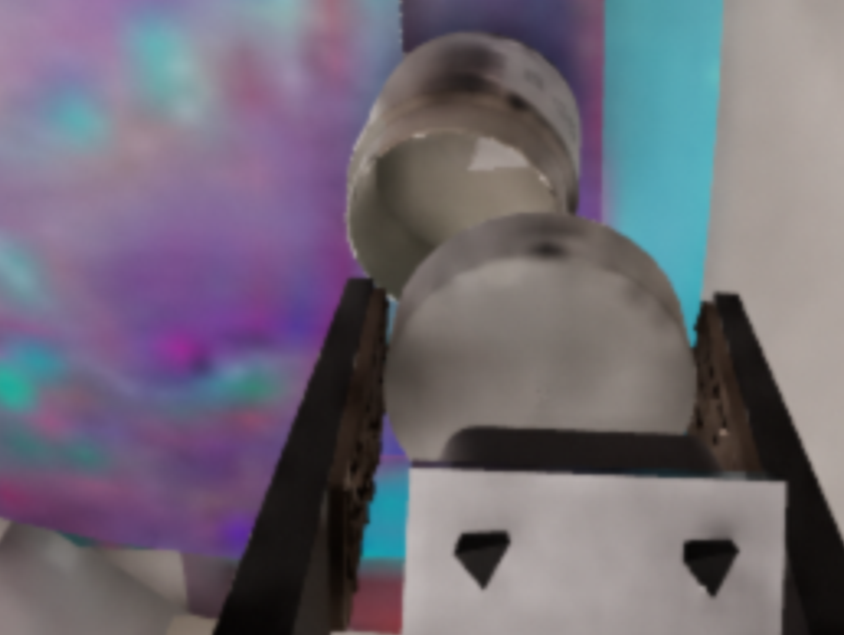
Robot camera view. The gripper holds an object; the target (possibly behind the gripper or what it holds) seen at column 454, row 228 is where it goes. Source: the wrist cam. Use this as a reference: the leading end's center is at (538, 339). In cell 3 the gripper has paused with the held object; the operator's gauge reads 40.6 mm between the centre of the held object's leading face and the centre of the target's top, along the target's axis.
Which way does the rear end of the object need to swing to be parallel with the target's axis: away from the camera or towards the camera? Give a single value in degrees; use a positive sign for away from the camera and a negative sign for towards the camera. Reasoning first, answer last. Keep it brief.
If it were straight, the object would be seen about 35° from end-on
It's seen about 34° from end-on
Its rear end leans 35 - 34 = 1° towards the camera, so its leading end points away from the camera
Answer: 1
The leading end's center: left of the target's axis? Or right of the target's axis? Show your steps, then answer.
Leading end at (538, 339), target at (454, 228)
Gap along the axis ≈ 40.6 mm
Pushed straight on, it lands at (548, 220)
Its miss has a component of 91.3 px right
Scale that way ≈ 4.9 px/mm
Offset = 91.3 / 4.9 = 18.6 mm
Answer: right
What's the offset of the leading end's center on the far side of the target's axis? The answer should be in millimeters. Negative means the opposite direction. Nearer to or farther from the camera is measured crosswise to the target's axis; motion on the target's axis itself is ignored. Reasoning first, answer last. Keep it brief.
Leading end at (538, 339), target at (454, 228)
Gap along the axis ≈ 40.6 mm
Pushed straight on, it lands at (548, 220)
Its miss has a component of 21.9 px towards the camera
Scale that way ≈ 4.29 px/mm
Offset = 21.9 / 4.29 = 5.1 mm
Answer: -5.1
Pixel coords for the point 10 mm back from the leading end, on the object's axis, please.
(539, 375)
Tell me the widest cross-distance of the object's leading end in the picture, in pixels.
291
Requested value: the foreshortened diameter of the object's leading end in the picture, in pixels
248
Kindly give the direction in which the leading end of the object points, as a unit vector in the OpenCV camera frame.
[-0.01, -0.34, 0.94]
